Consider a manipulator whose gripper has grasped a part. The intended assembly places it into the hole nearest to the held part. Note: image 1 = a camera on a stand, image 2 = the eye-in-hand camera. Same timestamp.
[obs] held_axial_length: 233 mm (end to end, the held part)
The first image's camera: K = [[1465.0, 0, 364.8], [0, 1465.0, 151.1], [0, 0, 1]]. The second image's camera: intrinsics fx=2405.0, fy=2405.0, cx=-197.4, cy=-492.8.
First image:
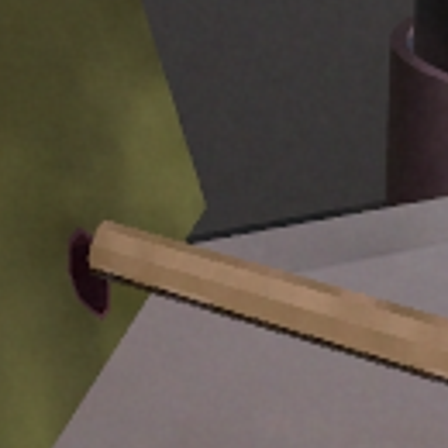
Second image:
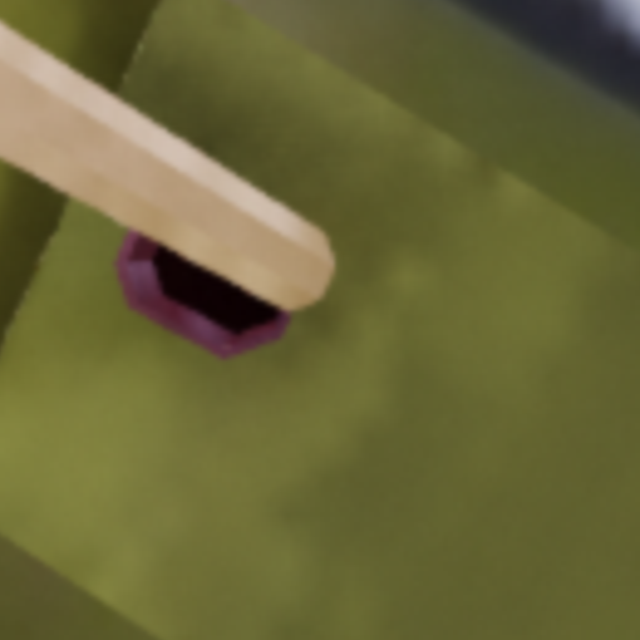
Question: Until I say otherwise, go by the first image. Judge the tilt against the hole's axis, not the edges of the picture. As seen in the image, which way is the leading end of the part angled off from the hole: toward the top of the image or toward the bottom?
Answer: top
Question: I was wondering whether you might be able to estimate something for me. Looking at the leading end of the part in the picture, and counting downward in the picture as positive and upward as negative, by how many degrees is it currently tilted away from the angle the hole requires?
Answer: -28°
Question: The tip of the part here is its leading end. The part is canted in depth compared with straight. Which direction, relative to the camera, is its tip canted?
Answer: Toward the camera
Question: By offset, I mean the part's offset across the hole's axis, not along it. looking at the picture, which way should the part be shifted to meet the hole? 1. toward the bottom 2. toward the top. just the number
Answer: 1
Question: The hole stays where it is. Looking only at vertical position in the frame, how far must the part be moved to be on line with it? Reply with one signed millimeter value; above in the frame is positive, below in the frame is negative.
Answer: -2.4 mm
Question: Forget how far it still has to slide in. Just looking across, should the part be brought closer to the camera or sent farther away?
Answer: farther away
